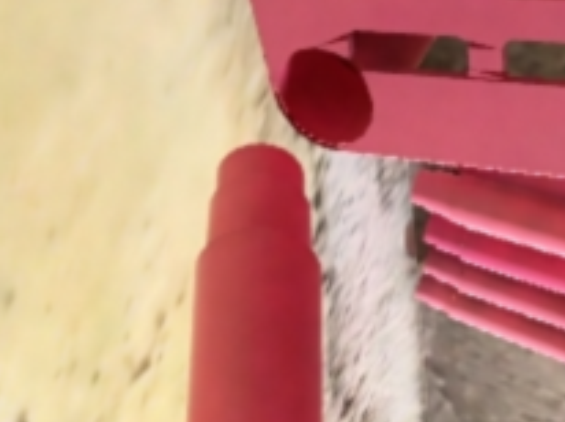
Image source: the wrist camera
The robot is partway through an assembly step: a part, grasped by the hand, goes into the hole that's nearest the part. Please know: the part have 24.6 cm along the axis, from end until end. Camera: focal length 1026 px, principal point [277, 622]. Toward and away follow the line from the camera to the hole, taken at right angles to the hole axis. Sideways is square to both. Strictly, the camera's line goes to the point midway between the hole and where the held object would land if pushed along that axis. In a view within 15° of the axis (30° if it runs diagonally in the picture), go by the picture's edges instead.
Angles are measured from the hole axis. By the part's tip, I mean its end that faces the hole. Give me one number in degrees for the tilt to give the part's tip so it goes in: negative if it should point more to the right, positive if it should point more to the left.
-23°
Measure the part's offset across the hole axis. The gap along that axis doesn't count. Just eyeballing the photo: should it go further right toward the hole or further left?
It should go further right.
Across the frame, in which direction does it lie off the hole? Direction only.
left
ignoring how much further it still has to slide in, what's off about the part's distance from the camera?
it's too far
